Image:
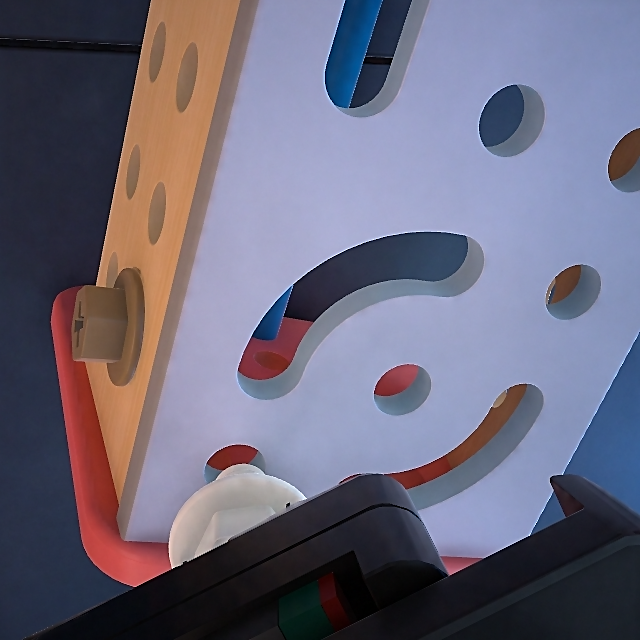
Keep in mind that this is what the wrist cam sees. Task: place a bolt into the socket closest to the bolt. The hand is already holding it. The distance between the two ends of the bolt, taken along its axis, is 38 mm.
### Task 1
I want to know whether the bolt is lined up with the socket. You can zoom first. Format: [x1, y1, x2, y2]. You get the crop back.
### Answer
[150, 410, 340, 600]
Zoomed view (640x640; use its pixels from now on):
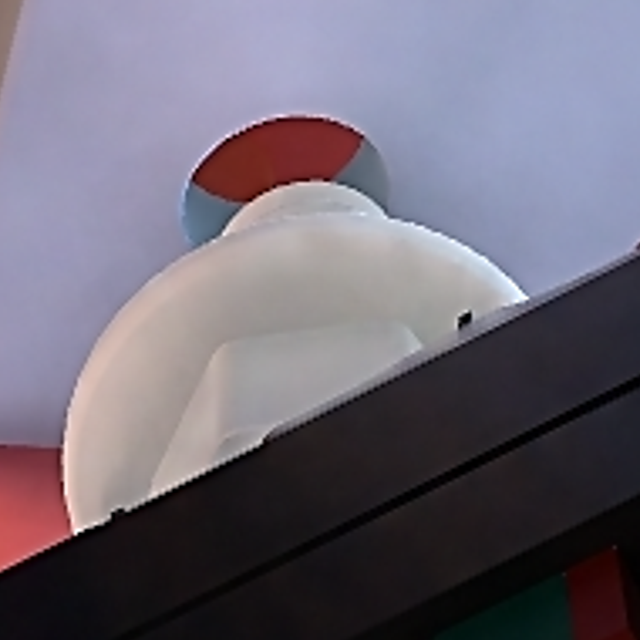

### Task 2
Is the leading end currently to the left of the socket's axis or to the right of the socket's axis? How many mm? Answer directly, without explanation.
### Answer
1 mm right

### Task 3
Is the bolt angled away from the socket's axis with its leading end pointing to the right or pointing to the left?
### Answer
right

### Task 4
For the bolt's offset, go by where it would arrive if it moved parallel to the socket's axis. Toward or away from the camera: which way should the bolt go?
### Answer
Toward the camera

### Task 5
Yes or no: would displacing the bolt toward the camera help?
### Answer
Yes

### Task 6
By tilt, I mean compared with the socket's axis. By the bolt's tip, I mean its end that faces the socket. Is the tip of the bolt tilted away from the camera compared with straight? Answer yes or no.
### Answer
yes

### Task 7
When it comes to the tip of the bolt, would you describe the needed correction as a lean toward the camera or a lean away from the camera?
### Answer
Toward
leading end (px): (308, 252)
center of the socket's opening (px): (287, 200)
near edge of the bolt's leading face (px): (292, 175)
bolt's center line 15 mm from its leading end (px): (318, 355)
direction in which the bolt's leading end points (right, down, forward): [-0.15, -0.25, 0.96]
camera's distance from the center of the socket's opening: 18.3 cm
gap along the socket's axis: 2 mm
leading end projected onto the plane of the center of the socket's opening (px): (304, 234)
